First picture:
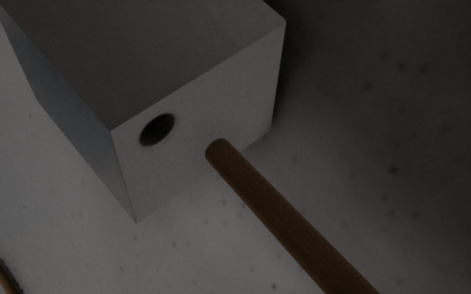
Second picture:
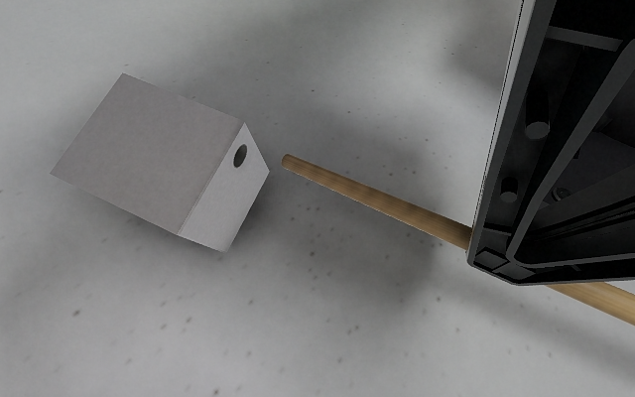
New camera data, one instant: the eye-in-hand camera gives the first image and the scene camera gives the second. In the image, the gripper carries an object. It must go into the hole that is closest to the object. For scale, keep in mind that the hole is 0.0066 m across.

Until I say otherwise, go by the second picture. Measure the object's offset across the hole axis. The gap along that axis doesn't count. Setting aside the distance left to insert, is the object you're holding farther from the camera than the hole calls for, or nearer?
Farther
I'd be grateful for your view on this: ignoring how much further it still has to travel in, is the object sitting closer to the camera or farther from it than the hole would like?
farther
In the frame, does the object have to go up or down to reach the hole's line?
It has to go down in the frame.
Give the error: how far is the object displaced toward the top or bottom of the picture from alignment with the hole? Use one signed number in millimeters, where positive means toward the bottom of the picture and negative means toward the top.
-3.8 mm
